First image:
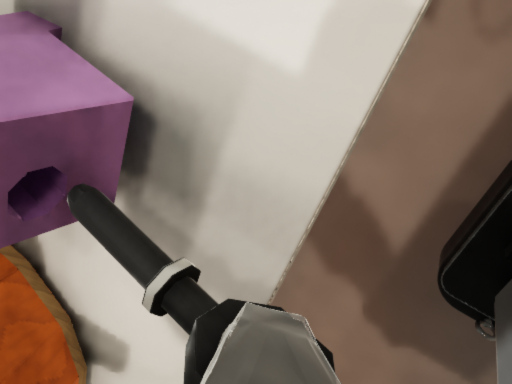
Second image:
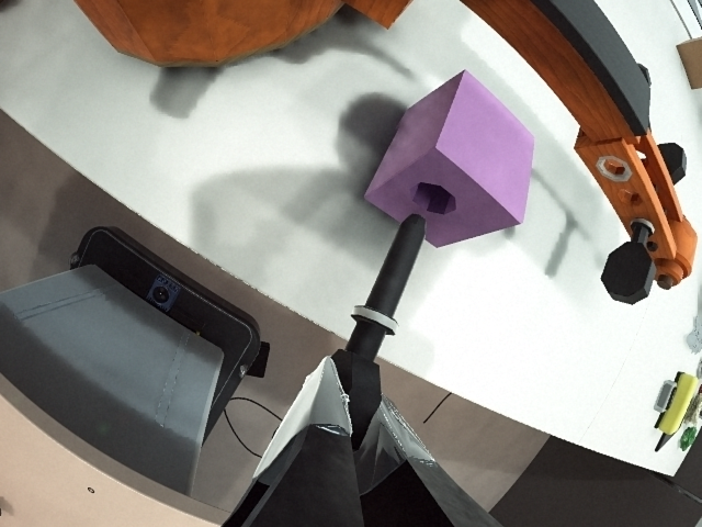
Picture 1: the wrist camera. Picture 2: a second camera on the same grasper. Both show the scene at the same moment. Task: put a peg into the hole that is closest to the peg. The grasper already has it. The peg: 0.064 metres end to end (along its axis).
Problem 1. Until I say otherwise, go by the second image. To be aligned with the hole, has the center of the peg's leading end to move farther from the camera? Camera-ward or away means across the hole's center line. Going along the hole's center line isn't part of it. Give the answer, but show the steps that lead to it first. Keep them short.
The second image: leading end at (417, 218), hole at (433, 199)
The first image: leading end at (76, 192), hole at (38, 194)
Let g be the gap along the axis, d the offset away from the second image's camera, and s the offset to the right in the second image
s ≈ -2.0 mm
In the second image it looks 6.5 mm out along the axis: 0.83 g + 0.56 d + 0.01 s = 6.5
In the first image it looks 5.7 mm across the axis (right is positive): 0.99 d + 0.13 s = 5.7
Solving: g = 3.8 mm, d = 6.0 mm
Answer: no
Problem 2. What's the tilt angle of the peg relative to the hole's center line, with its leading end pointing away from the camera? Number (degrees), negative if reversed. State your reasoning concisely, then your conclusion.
Leading end at (417, 218)
30 mm back along its center line: (375, 318)
If it were straight, that would be at (375, 319)
The difference has a component of 0.1 px closer to the camera
At about 0.75 px/mm, that's 0.1 / 0.75 = 0.1 mm
Its back end leans asin(0.1 / 30) = 0° that way
Answer: 0
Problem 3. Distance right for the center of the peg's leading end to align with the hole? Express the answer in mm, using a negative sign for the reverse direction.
2.0
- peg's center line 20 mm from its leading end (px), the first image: (136, 251)
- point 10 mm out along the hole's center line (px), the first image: (66, 222)
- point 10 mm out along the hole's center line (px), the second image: (421, 230)
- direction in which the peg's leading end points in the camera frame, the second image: [0.41, -0.86, 0.31]
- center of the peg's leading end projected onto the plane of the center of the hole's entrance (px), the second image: (421, 207)
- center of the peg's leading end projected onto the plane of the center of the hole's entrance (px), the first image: (66, 182)
